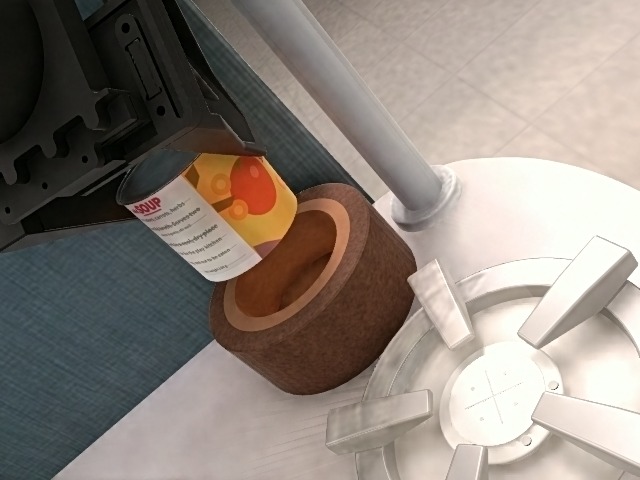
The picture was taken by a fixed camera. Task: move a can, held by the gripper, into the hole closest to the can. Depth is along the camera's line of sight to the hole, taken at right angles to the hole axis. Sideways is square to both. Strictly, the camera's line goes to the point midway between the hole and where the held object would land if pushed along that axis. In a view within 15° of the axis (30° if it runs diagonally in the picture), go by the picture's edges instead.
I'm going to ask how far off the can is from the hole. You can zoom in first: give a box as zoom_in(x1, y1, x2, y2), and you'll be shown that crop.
zoom_in(110, 100, 390, 380)
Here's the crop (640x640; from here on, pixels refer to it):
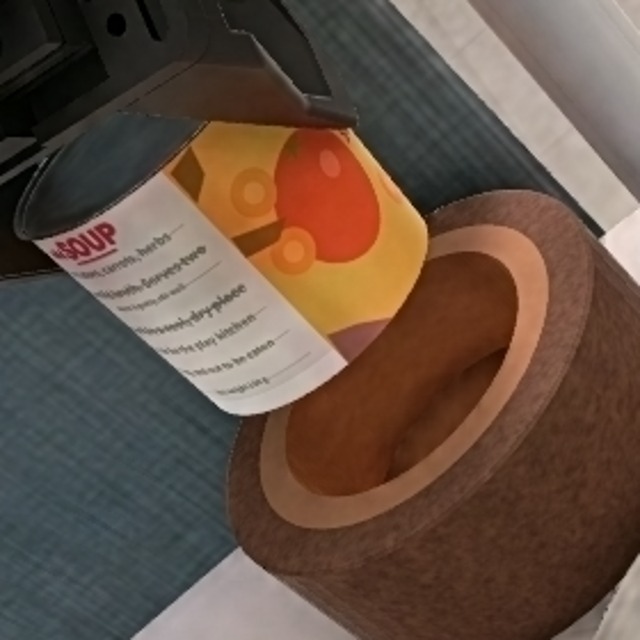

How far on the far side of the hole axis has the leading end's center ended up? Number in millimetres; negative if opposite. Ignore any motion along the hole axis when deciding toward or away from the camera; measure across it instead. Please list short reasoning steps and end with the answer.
Leading end at (316, 306), hole at (397, 369)
Gap along the axis ≈ 23.7 mm
Pushed straight in, it lands at (387, 370)
Its miss has a component of 6.2 px further from the camera
Scale that way ≈ 2.33 px/mm
Offset = 6.2 / 2.33 = 2.7 mm
=> 2.7

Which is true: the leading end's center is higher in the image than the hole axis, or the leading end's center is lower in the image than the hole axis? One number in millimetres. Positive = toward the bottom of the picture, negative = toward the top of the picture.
1.8

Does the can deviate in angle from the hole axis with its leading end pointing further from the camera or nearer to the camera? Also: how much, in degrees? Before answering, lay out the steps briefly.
If it were straight, the can would be seen about 63° from end-on
It's seen about 65° from end-on
Its tail end leans 65 - 63 = 2° further from the camera, so its leading end points nearer to the camera
=> Nearer, 2 deg

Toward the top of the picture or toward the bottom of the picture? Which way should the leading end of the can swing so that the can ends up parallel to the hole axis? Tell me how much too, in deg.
Up, 4 deg

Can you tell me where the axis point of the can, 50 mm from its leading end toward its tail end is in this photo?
(156, 138)

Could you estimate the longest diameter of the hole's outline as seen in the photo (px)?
300 px

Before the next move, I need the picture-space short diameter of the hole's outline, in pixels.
155 px

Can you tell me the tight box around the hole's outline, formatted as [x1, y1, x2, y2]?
[285, 251, 517, 496]

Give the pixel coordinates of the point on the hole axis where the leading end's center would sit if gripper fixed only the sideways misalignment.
(326, 304)
